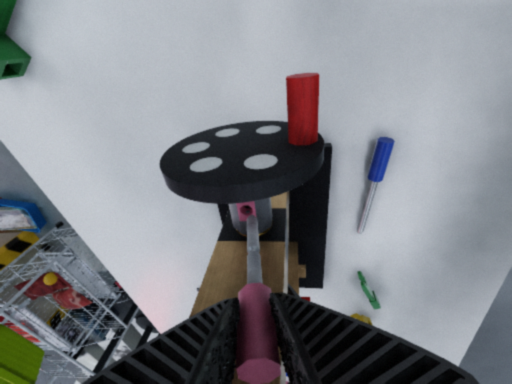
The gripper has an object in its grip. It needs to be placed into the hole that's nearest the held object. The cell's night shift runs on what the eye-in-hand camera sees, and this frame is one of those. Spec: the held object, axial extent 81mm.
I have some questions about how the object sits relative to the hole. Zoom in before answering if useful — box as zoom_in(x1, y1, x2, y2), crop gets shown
zoom_in(190, 170, 290, 270)
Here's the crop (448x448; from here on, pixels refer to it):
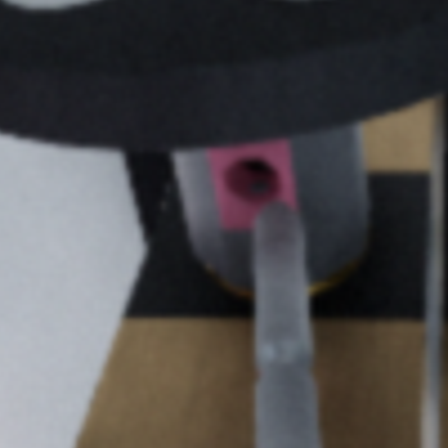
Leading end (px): [277, 209]
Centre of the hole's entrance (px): [253, 182]
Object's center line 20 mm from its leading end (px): [281, 302]
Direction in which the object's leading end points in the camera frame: [-0.04, -0.43, 0.90]
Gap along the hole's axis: 0.47 cm
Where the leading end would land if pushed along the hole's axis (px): [282, 187]
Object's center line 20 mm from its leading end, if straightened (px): [252, 321]
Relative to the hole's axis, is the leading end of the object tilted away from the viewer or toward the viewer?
Away
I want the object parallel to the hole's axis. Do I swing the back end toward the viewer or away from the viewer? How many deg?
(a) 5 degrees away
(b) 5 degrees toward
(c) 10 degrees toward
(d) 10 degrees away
d
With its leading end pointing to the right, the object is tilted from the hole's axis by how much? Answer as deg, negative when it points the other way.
-8
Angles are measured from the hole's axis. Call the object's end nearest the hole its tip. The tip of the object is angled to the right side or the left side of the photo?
It is angled to the left side.
